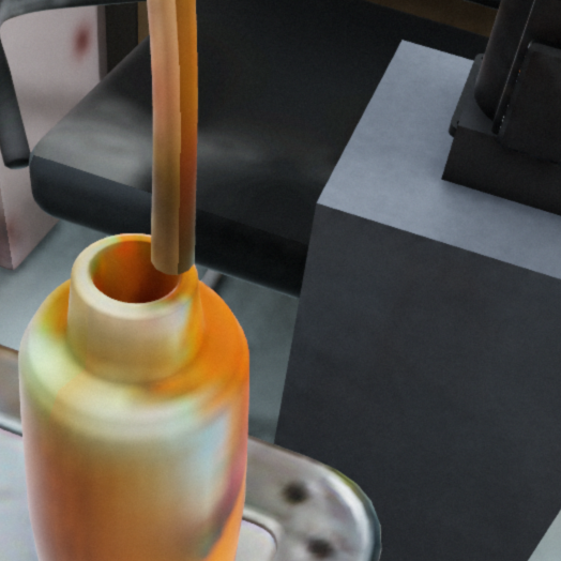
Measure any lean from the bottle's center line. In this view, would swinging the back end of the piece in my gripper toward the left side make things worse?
Yes
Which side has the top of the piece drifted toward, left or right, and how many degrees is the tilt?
Left, 4°
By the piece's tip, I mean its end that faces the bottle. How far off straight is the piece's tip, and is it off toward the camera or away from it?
6°, away from the camera
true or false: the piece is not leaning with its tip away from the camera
false
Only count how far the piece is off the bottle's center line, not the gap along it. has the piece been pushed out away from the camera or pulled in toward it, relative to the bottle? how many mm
pulled in toward the camera, 2.9 mm
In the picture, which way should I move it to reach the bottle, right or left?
left
